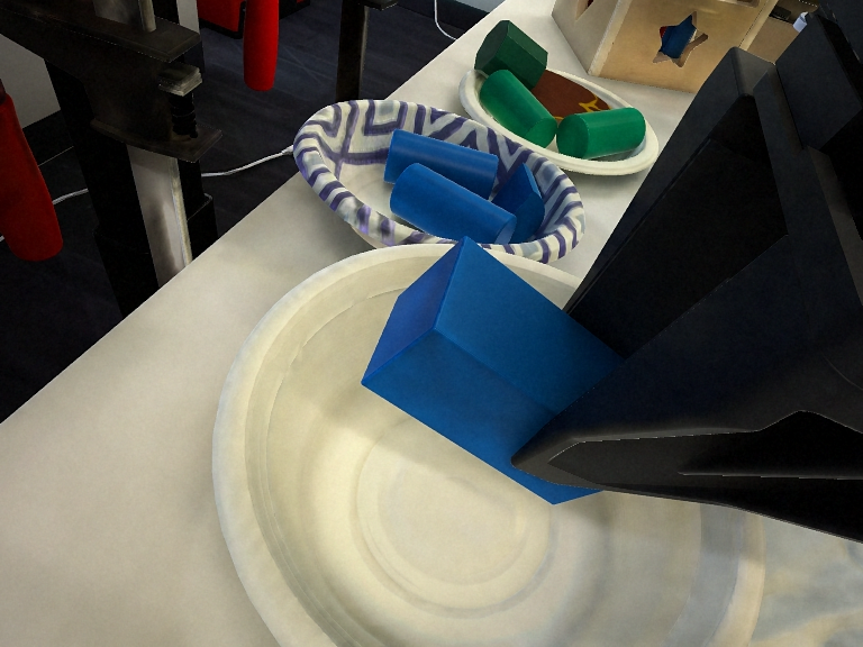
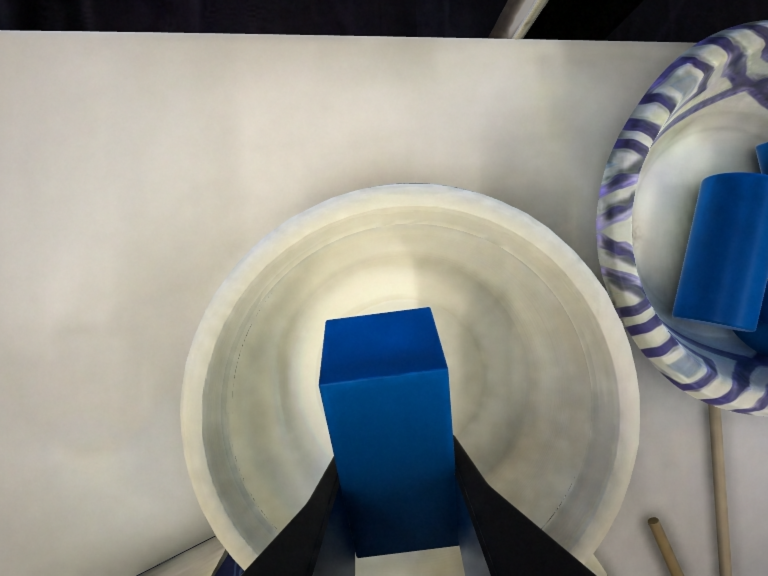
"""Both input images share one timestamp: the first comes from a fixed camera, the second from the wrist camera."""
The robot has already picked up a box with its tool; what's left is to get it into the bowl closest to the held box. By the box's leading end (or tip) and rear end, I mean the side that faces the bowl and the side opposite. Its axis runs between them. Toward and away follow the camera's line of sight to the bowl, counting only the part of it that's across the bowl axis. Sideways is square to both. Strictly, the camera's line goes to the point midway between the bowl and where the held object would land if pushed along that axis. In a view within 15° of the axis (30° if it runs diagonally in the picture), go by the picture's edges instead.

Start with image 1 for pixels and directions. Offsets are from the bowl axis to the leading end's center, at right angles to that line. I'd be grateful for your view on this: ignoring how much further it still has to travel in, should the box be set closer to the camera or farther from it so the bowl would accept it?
farther

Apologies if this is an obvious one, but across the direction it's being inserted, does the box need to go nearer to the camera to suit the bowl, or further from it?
further

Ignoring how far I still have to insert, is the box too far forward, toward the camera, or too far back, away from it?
It's too far forward.

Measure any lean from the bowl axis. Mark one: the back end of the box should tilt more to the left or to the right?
left

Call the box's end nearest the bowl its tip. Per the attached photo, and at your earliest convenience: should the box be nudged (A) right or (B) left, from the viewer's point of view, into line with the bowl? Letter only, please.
A
